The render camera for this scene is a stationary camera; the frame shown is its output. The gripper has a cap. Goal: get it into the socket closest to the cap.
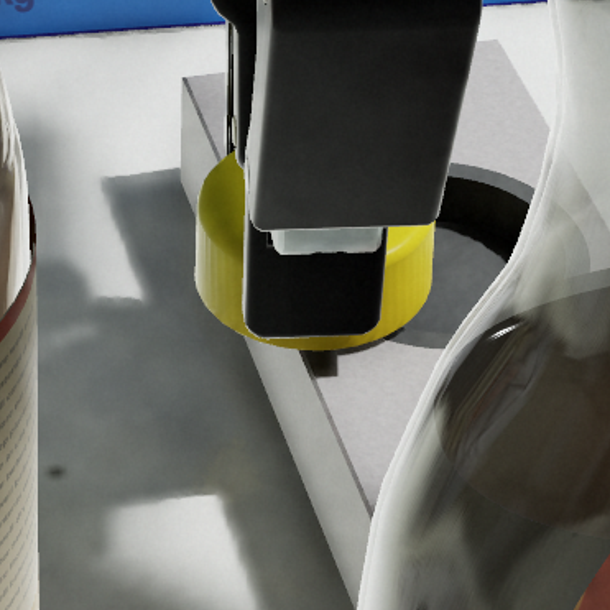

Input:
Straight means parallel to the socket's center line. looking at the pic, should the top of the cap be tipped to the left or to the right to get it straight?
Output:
right
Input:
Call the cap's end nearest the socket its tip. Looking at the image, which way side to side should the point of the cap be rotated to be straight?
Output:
Left
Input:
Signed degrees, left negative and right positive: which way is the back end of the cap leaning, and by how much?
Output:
-2°
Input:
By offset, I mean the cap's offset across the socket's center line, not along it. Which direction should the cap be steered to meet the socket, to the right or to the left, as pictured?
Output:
It should be steered to the right.
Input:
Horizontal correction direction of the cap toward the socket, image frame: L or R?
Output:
R
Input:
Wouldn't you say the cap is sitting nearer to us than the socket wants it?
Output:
Yes
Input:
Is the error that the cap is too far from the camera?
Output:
No
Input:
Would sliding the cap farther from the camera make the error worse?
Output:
No
